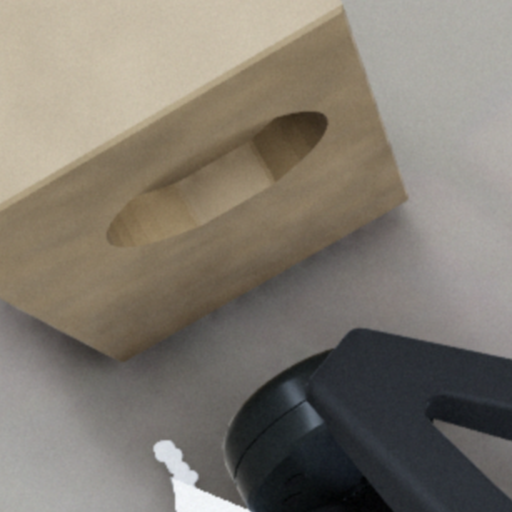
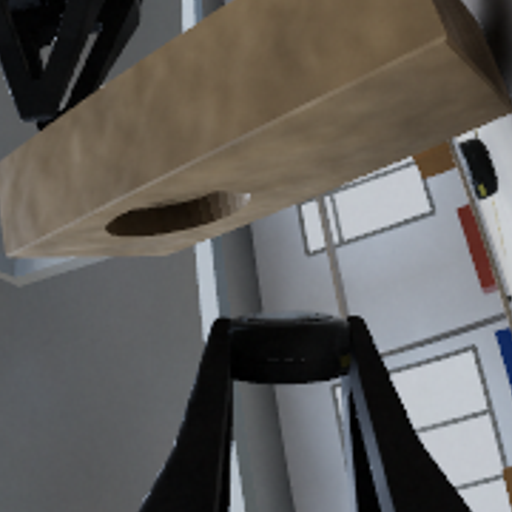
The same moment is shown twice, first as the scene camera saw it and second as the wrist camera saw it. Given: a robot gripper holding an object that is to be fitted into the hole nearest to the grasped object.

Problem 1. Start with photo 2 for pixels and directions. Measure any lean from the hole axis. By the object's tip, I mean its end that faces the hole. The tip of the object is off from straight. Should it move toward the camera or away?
away

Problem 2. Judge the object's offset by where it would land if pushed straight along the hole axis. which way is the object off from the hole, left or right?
right

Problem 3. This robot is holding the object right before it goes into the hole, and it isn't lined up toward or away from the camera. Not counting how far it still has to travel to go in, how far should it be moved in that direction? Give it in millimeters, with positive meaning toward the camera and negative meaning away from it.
-7.0 mm

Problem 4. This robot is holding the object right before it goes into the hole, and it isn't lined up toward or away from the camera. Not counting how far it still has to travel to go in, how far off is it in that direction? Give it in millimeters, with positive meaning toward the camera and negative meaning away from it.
+7.0 mm

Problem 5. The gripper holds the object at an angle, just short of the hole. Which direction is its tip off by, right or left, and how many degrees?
Right, 13.7 degrees

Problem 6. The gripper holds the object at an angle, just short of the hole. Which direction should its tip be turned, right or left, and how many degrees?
Left, 13.7 degrees
